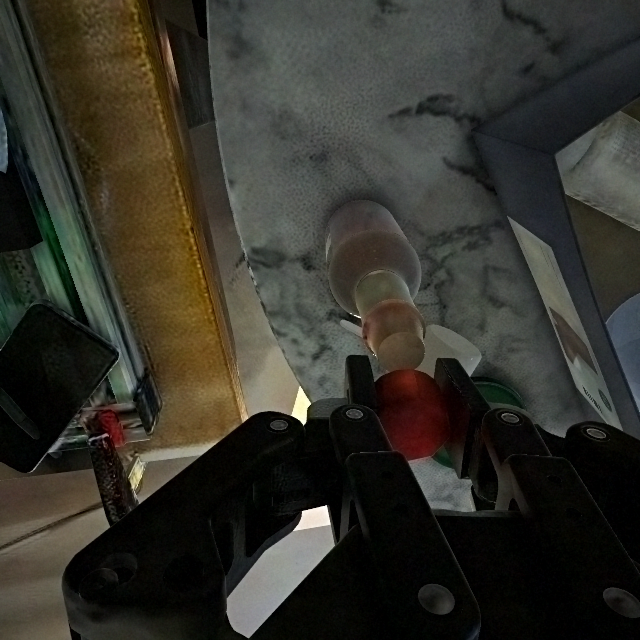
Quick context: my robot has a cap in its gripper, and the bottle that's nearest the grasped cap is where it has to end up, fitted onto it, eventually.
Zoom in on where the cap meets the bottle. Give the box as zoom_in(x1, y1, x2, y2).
zoom_in(310, 280, 470, 440)
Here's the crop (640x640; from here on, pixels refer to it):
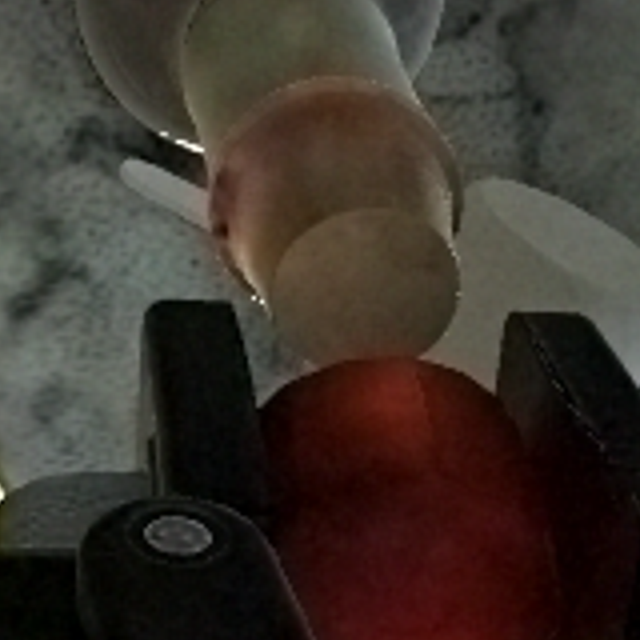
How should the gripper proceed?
Tilt the cap's rear end 3° right and 6° closer to the camera, pivoting on its leading end. Move the cap 4.1 mm right and 2.0 mm farther from the camera. Then slide it straight on.
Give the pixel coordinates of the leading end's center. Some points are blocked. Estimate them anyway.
[373, 480]
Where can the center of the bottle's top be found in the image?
[365, 294]
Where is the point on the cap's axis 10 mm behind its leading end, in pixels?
[391, 566]
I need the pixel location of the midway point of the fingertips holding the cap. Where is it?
[351, 412]
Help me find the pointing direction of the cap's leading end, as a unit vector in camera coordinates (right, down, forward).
[0.00, -0.51, 0.86]
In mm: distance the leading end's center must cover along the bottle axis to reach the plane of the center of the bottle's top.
32.4 mm
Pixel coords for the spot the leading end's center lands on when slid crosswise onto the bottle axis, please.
[429, 486]
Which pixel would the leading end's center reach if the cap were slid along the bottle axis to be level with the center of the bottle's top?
[317, 289]
